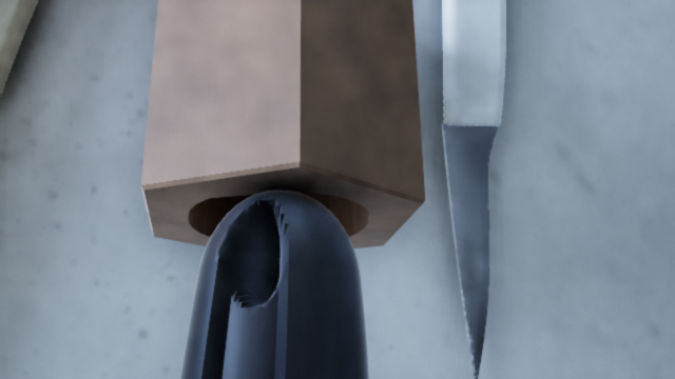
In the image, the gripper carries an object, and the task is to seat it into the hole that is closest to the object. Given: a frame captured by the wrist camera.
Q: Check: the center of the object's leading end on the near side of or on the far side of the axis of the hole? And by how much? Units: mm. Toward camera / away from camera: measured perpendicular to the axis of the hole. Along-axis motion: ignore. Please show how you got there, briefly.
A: Leading end at [282, 194], hole at [279, 221]
Gap along the axis ≈ 0.0 mm
Pushed straight in, it lands at [282, 193]
Its miss has a component of 27.8 px to the near side
Scale that way ≈ 2.08 px/mm
Offset = 27.8 / 2.08 = 13.4 mm
Answer: 13.4 mm to the near side
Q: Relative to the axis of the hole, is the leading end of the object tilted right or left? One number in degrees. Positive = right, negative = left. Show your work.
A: Leading end at [282, 194]
20 mm back along its center line: [276, 334]
If it were straight, that would be at [280, 333]
The difference has a component of 3.4 px left
At about 7.45 px/mm, that's 3.4 / 7.45 = 0.5 mm
Its back end leans asin(0.5 / 20) = 1° that way, so its leading end points right
Answer: 1
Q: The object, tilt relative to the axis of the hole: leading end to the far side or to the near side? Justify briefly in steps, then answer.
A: If it were straight, the object would be seen about 70° from end-on
It's seen about 72° from end-on
Its back end leans 72 - 70 = 2° to the far side, so its leading end points to the near side
Answer: near side
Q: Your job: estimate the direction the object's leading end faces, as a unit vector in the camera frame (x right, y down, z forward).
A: [0.01, -0.95, 0.32]
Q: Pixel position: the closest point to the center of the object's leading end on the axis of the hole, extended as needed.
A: [279, 221]
